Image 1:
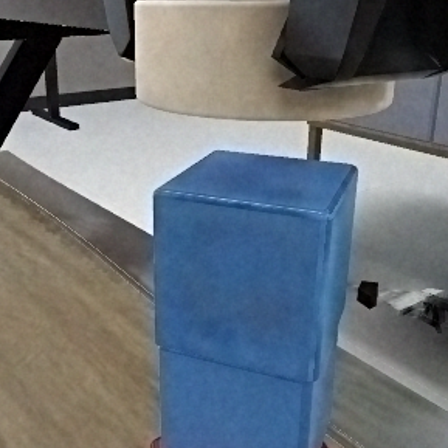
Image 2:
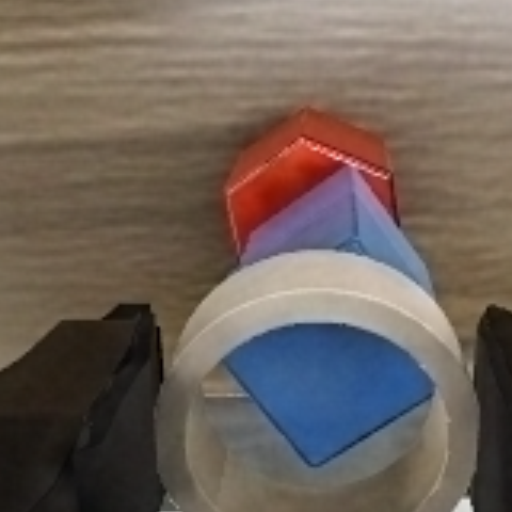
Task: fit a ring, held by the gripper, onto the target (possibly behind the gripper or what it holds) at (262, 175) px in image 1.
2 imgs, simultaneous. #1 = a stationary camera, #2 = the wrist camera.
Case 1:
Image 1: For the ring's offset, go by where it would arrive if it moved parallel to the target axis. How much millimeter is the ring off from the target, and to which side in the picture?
0.9 mm to the left
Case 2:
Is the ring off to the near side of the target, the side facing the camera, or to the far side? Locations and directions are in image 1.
near
